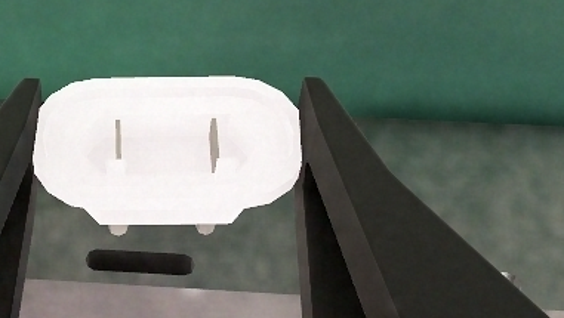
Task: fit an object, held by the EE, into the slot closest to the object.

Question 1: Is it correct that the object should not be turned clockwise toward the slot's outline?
No
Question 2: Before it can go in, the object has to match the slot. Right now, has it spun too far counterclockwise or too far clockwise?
counterclockwise
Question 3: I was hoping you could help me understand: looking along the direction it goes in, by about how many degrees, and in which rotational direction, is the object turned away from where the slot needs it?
4° counterclockwise
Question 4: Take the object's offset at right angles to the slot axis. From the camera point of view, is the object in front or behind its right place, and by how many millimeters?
In front, 2.4 mm
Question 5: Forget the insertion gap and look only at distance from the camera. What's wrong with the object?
Too close to the camera.
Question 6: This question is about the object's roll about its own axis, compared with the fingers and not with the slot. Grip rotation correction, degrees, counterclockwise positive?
-4°
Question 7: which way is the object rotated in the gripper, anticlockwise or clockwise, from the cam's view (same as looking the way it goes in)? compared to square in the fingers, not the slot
anticlockwise
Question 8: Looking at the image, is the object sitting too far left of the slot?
No
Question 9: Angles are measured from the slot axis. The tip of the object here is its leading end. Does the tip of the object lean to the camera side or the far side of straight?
It leans to the far side, by 18°.
